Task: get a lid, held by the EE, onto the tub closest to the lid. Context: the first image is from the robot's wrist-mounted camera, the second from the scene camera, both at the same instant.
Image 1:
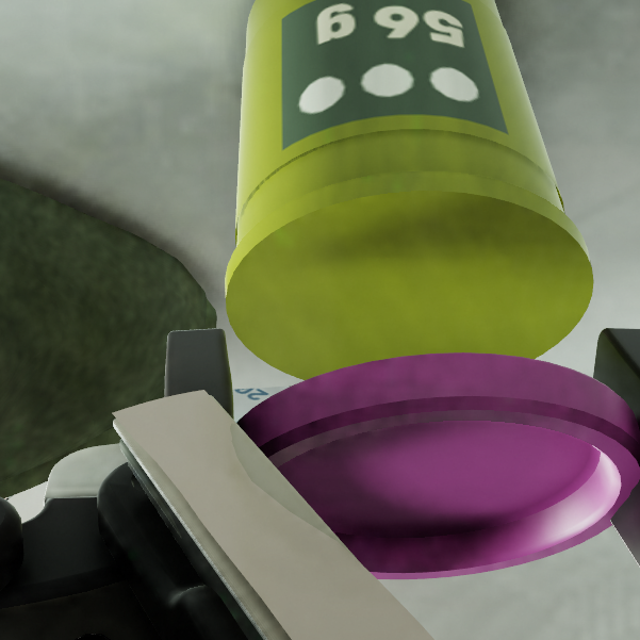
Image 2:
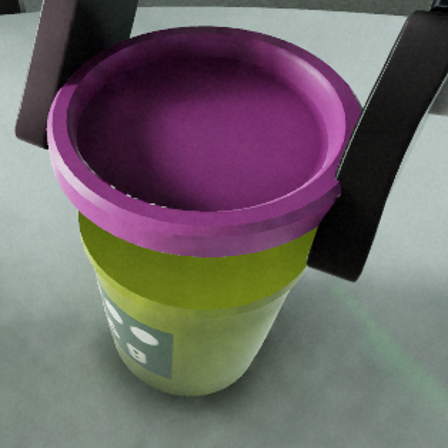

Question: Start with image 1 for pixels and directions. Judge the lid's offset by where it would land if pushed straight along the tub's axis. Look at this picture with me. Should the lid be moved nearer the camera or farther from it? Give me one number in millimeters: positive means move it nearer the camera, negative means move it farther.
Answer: +2.2 mm
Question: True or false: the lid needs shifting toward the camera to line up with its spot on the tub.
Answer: True
